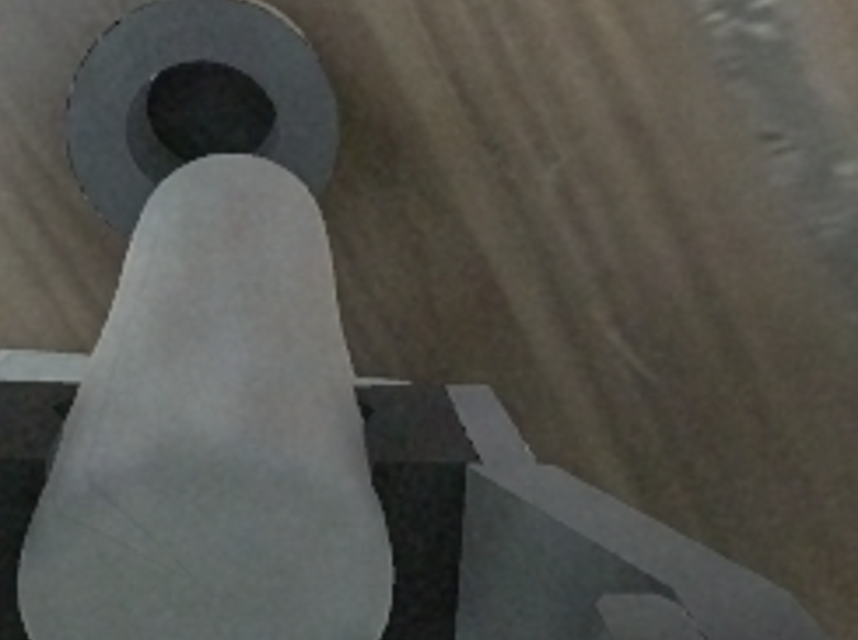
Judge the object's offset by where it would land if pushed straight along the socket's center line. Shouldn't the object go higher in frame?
Yes
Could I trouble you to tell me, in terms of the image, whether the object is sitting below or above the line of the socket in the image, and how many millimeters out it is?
Below, 11 mm
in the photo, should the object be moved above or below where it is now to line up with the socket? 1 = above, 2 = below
1
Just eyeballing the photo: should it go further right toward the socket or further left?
It should go further left.
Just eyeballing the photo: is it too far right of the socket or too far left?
It's too far right.
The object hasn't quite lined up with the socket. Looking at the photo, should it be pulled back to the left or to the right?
It should be pulled back to the left.
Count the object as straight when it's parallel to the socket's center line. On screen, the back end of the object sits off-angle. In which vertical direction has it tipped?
Down
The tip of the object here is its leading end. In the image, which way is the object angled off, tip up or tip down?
Tip up
